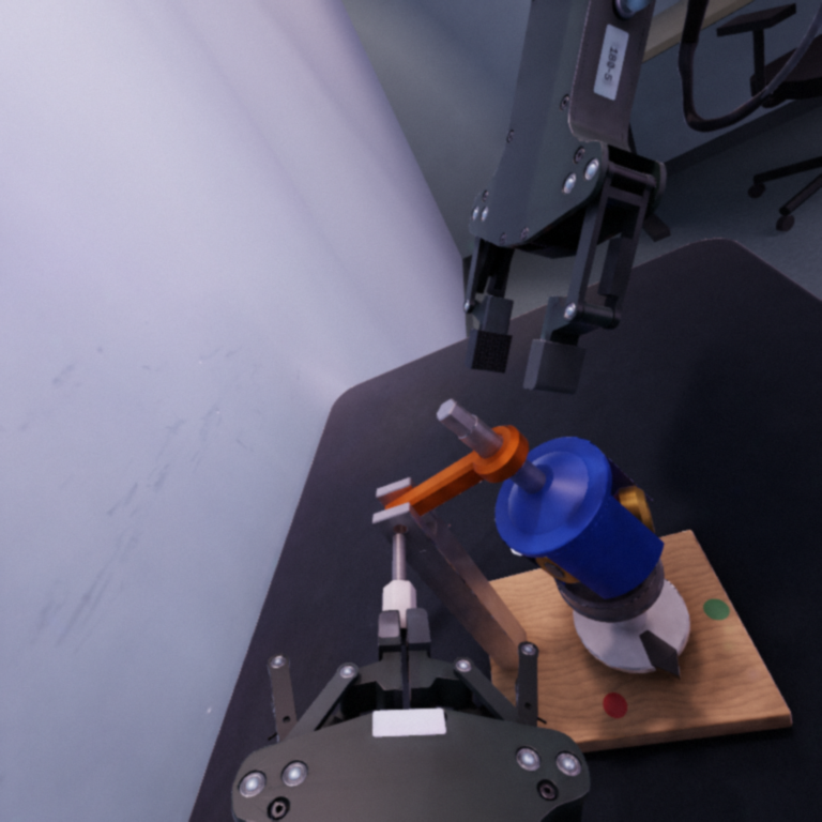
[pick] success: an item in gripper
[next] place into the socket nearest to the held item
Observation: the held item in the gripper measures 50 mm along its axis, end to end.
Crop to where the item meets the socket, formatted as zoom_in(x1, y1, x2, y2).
zoom_in(350, 510, 460, 620)
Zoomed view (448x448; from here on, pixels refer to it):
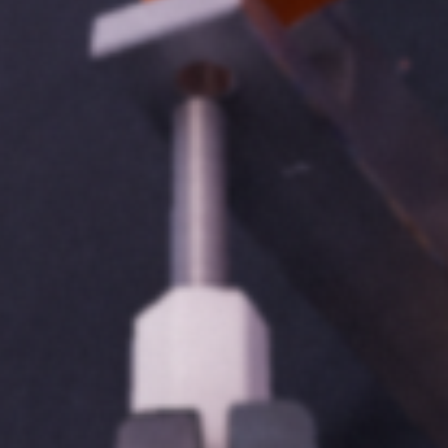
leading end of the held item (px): (199, 109)
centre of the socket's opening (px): (204, 81)
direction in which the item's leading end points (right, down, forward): [-0.03, -0.58, 0.81]
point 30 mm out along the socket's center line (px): (185, 311)
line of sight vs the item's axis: 50.5 deg
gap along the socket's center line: 1 mm
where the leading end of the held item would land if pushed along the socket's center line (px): (199, 100)
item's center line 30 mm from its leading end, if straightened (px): (179, 341)

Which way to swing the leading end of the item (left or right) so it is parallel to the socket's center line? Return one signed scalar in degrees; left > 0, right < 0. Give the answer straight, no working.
-4.3

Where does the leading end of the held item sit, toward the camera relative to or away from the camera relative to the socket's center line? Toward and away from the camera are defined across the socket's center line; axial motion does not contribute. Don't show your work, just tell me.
away

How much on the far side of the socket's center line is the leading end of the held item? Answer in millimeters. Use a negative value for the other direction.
+4

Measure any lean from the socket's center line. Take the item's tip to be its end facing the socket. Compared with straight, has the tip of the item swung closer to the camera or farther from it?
farther
